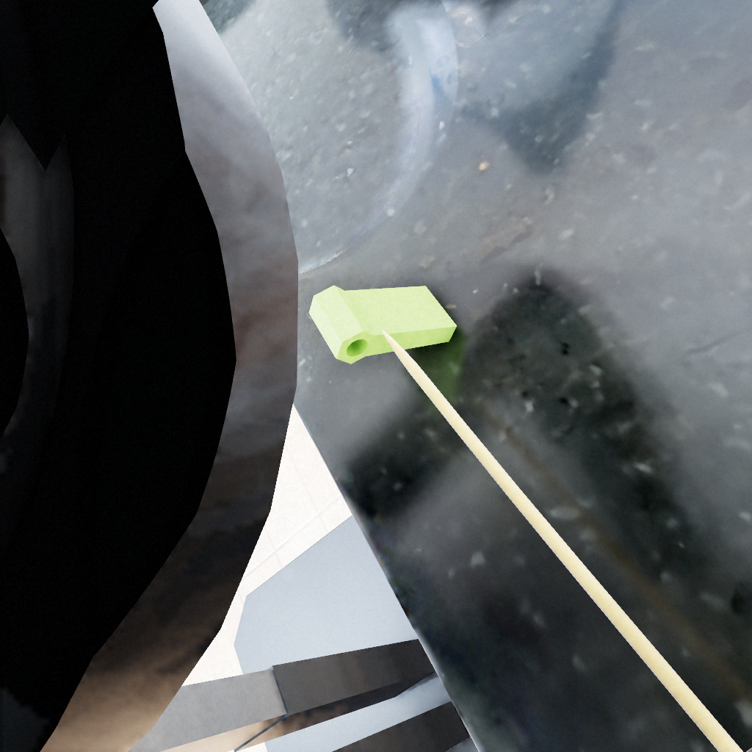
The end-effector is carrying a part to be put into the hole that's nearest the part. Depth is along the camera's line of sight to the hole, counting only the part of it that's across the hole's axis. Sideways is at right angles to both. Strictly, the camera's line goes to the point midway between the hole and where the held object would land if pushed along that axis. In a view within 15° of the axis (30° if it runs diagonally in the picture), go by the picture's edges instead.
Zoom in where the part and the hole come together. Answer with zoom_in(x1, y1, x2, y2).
zoom_in(320, 270, 440, 390)
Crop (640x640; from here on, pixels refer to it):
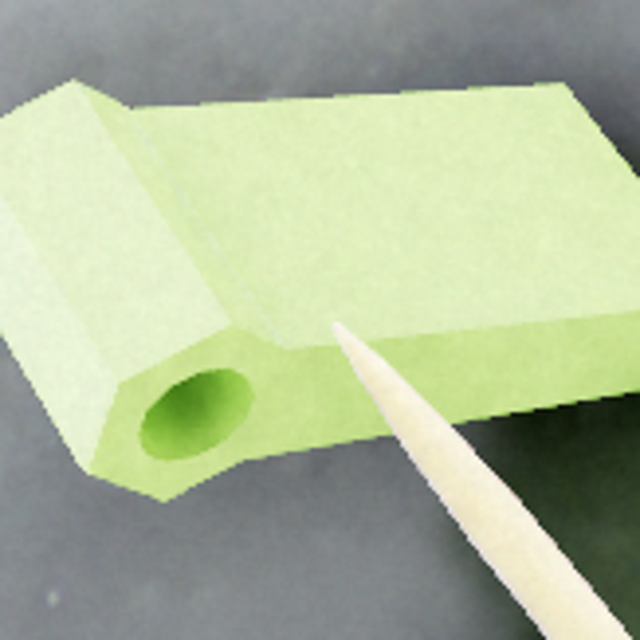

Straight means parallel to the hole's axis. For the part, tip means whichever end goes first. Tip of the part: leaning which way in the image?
Left

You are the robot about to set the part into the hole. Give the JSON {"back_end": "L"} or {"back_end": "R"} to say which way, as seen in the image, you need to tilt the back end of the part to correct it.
{"back_end": "L"}

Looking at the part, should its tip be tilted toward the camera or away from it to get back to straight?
toward

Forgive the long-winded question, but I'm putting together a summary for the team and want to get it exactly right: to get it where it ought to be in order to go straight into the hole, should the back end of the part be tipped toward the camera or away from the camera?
Away

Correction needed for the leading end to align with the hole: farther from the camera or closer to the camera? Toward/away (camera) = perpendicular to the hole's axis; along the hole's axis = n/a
farther

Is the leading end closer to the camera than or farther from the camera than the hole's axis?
closer

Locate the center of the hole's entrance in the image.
[196, 415]

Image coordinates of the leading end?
[335, 325]

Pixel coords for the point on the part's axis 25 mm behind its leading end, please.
[523, 550]

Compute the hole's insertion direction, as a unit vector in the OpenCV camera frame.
[-0.45, -0.72, 0.53]

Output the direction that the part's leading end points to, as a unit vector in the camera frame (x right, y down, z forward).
[-0.49, -0.64, 0.58]

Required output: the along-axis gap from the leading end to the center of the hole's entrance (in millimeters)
6 mm

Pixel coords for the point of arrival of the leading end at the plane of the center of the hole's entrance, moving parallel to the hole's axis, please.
[294, 265]

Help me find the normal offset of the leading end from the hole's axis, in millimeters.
15 mm
